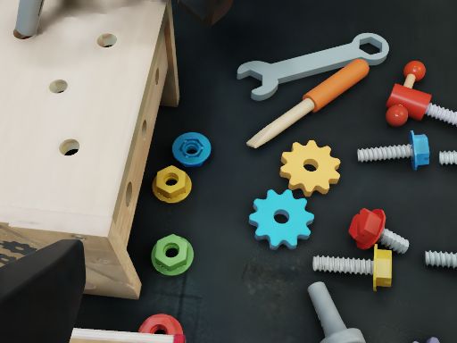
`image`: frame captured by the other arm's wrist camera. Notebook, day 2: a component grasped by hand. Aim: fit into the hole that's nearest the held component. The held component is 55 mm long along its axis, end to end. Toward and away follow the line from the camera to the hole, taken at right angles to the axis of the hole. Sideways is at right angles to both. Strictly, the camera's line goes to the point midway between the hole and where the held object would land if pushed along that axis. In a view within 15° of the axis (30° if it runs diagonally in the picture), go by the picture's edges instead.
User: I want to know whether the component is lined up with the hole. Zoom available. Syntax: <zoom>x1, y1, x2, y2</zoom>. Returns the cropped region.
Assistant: <zoom>0, 0, 100, 100</zoom>
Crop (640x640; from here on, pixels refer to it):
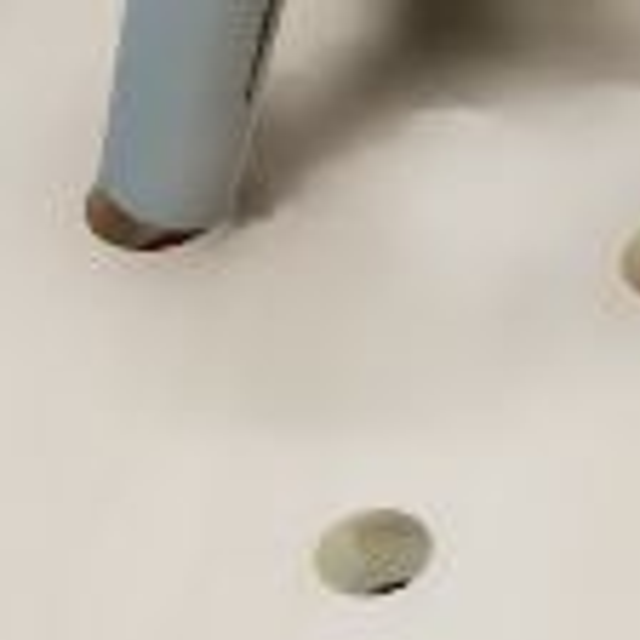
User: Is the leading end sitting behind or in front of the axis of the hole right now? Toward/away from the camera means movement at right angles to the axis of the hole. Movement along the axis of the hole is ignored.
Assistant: In front
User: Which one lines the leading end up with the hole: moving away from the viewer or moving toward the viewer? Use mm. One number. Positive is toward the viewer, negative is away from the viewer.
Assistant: -4.1
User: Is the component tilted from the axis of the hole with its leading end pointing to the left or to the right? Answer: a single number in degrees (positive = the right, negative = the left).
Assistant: -26
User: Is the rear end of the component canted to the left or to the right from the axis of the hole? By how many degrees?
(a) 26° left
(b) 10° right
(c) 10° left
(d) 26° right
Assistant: d
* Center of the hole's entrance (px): [157, 200]
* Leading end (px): [166, 189]
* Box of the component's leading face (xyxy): [98, 146, 232, 233]
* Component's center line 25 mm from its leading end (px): [203, 5]
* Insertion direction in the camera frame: [-0.02, 0.52, 0.85]
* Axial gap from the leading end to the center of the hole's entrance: 4.5 mm
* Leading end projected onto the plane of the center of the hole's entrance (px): [179, 219]
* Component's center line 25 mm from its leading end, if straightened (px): [89, 8]
